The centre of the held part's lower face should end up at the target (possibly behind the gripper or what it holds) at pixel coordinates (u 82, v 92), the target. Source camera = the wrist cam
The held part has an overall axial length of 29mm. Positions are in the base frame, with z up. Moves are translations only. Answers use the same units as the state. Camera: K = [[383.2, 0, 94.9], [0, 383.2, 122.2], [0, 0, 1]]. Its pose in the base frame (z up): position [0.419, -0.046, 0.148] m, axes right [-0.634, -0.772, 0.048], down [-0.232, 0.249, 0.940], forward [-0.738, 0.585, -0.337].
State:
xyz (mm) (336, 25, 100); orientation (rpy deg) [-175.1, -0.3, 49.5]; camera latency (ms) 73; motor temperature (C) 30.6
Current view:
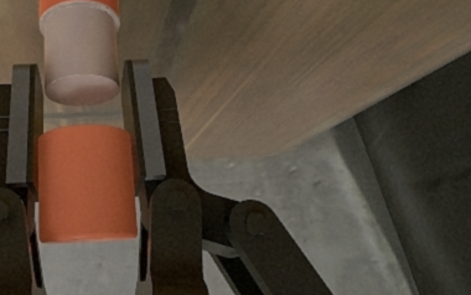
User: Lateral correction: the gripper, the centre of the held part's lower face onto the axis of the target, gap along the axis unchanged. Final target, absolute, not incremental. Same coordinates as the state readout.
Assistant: (334, 27, 100)
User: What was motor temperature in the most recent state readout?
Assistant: 30.6 C
